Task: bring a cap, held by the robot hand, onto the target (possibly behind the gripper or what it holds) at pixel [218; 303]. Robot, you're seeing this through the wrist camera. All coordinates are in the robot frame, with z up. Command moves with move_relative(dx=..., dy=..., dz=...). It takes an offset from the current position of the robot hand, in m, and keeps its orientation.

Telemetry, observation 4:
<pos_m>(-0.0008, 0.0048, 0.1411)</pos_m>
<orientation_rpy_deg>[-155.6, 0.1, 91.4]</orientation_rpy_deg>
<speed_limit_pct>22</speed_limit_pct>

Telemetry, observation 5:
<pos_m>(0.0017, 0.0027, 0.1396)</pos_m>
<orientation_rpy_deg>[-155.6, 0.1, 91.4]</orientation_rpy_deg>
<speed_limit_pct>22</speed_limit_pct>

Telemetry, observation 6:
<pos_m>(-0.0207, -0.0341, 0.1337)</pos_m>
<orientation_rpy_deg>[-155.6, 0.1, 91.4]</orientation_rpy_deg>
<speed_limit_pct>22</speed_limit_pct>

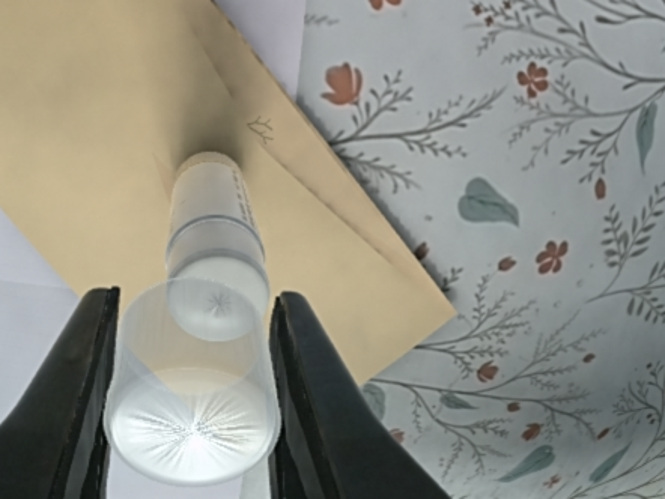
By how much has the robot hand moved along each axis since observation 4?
(-0.0199, -0.0389, -0.0074)
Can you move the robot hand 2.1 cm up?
move_relative(dx=0.0000, dy=0.0000, dz=0.0210)
